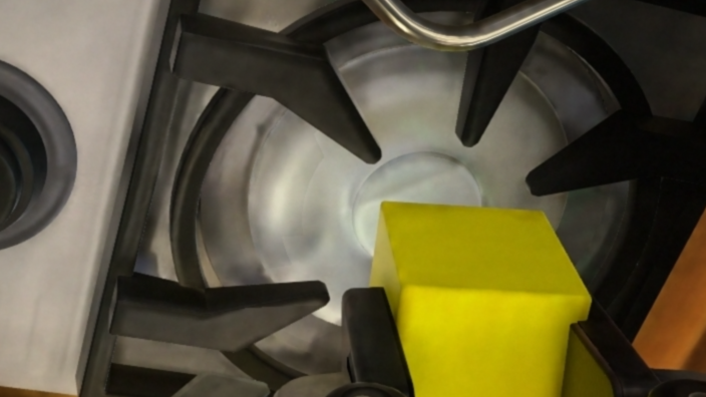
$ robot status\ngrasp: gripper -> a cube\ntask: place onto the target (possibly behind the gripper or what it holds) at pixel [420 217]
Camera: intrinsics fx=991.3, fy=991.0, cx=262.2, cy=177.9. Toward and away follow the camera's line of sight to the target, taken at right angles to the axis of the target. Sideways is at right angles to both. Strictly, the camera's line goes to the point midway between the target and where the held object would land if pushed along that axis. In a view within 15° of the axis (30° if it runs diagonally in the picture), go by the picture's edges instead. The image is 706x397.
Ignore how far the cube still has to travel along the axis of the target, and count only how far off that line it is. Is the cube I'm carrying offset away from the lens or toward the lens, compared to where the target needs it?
It's offset toward the lens.
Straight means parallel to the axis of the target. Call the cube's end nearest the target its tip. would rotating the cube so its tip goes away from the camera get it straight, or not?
no
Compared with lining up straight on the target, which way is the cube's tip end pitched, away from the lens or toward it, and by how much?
Away from the lens, 6°
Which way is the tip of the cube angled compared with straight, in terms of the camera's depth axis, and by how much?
Away from the camera, 6°
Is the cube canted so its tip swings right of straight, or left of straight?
Right
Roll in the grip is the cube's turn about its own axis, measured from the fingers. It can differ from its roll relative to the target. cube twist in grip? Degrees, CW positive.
+5°
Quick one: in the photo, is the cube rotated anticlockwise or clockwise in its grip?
It's rotated clockwise in its grip.
